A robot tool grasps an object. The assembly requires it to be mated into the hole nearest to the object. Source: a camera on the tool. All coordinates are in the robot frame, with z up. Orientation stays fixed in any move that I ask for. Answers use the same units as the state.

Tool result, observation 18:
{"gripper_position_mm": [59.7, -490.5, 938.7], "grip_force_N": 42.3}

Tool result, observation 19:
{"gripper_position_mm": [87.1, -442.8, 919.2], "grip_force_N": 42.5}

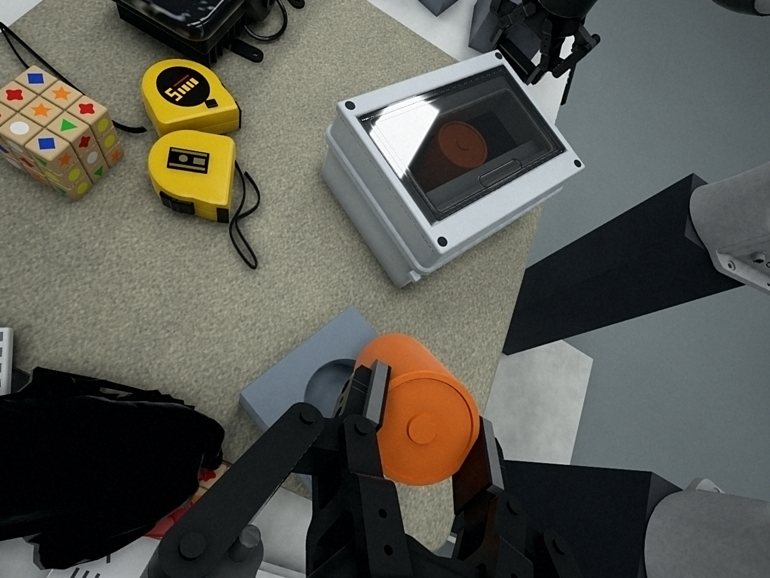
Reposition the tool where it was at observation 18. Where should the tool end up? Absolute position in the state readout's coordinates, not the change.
[59.7, -490.5, 938.7]

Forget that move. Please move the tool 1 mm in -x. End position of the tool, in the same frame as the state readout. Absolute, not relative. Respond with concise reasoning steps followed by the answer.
Now at [87.1, -442.8, 919.2]
Move by [-1.0, 0.0, 0.0]
x: 87.1 - 1.0 = 86.1
y: -442.8 + 0.0 = -442.8
z: 919.2 + 0.0 = 919.2
Answer: [86.1, -442.8, 919.2]
